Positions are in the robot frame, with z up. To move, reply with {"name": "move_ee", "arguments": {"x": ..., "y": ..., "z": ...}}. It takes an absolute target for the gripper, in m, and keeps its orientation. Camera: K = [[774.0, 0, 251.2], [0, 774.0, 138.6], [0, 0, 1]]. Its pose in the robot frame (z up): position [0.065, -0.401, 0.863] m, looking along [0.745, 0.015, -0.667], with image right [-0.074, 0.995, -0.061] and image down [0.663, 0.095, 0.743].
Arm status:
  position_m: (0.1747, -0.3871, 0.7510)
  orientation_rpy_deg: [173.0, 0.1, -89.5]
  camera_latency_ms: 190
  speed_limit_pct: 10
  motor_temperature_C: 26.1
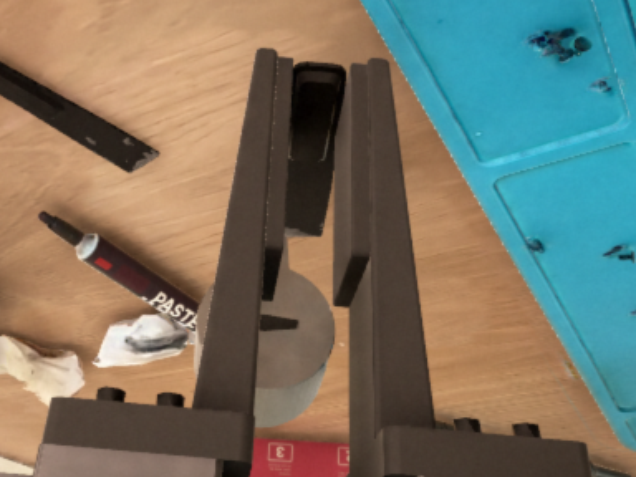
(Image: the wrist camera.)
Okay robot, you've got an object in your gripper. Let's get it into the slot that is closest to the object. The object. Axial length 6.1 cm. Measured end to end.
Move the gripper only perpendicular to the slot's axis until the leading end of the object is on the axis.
{"name": "move_ee", "arguments": {"x": 0.1747, "y": -0.3905, "z": 0.7608}}
